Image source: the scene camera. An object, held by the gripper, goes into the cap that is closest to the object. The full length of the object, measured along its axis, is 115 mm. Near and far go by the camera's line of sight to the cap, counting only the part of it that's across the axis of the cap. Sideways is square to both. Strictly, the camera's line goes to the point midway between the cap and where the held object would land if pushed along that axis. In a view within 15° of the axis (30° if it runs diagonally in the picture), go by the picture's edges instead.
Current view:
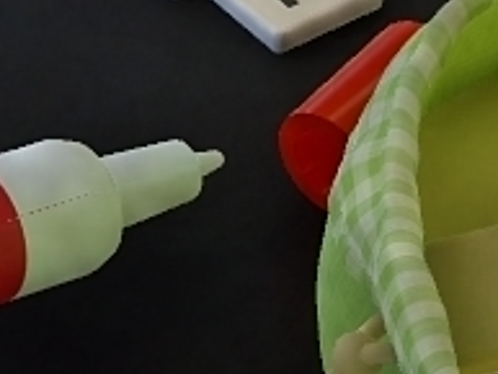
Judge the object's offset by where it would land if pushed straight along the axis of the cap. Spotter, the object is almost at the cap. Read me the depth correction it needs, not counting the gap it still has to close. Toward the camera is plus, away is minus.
+4 mm
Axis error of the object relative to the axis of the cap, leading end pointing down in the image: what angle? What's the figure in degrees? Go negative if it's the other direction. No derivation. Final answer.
16
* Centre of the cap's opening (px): [326, 165]
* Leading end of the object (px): [220, 157]
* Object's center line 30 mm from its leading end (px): [35, 217]
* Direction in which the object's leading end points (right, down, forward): [0.82, -0.24, 0.52]
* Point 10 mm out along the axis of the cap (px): [277, 205]
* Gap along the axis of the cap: 10 mm
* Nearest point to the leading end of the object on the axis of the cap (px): [278, 204]
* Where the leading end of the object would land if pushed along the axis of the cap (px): [268, 120]
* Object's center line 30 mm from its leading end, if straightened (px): [65, 278]
